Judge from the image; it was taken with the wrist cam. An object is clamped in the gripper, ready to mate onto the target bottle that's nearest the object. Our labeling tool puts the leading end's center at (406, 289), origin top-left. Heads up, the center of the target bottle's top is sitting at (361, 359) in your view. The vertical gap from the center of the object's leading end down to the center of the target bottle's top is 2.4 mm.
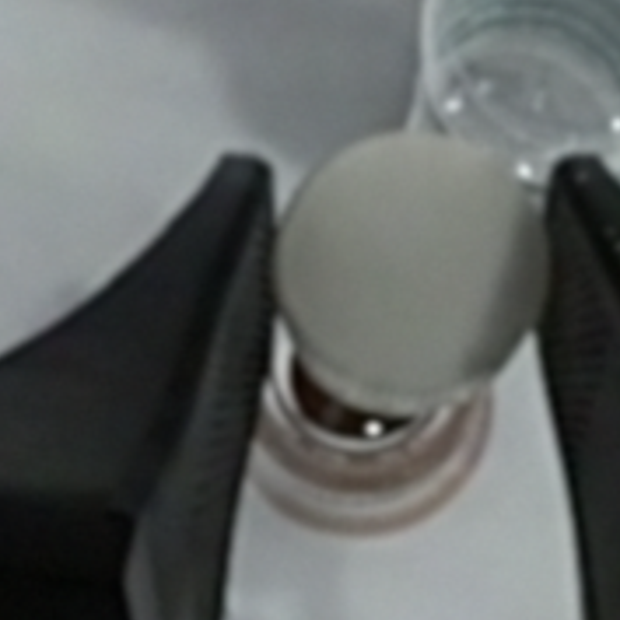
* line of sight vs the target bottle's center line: 6 deg
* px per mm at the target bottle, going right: 8.1
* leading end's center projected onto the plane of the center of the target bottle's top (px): (405, 292)
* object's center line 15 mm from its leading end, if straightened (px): (413, 265)
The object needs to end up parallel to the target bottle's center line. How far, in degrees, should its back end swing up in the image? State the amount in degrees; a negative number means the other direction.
-4
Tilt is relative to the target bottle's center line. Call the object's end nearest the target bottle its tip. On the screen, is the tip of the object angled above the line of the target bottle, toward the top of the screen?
No
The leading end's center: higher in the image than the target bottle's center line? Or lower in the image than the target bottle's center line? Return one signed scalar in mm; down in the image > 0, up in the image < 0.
-8.4
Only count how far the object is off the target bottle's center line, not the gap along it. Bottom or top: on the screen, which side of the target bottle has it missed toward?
top
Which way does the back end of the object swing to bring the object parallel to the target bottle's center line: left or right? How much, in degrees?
right, 1 deg
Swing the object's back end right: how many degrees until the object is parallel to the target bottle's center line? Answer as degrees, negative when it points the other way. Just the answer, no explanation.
1
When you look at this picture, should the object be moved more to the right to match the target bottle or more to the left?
left
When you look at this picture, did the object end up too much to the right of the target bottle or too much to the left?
right
